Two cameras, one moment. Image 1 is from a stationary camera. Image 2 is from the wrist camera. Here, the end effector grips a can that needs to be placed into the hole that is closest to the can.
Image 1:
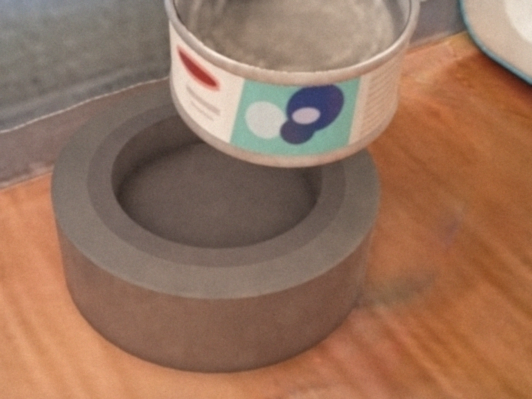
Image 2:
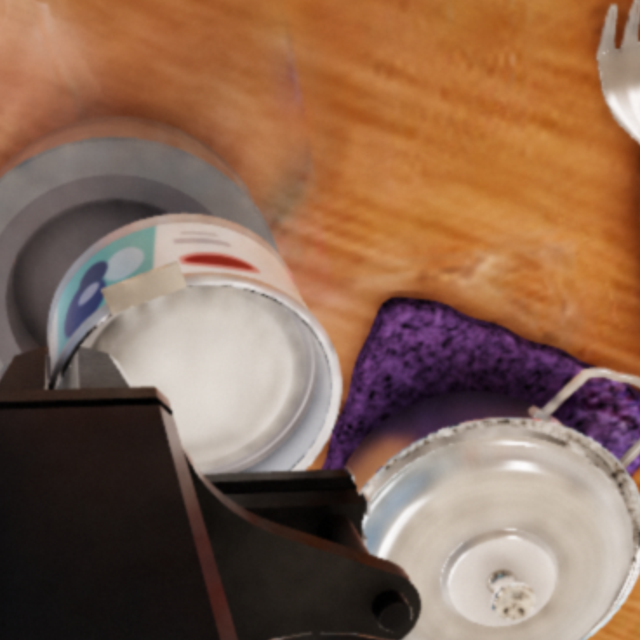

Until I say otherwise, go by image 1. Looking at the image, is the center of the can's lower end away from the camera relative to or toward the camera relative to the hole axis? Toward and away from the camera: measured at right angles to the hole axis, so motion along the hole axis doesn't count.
Toward
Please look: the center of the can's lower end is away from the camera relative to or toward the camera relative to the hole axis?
Toward
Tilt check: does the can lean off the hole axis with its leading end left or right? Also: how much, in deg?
0°
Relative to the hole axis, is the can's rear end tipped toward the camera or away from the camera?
Toward
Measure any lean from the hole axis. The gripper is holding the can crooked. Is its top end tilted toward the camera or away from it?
toward
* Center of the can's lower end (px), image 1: (284, 82)
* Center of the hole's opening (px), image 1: (217, 172)
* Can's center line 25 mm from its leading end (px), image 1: (290, 13)
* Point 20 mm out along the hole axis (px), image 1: (218, 123)
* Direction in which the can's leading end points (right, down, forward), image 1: [-0.04, 0.62, 0.78]
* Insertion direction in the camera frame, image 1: [-0.05, 0.74, 0.67]
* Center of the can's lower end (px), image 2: (175, 327)
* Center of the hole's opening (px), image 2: (115, 303)
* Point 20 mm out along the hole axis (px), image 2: (113, 332)
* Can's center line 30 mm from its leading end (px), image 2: (194, 401)
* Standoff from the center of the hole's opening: 38 mm
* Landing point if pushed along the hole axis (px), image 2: (168, 274)
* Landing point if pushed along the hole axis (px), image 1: (276, 180)
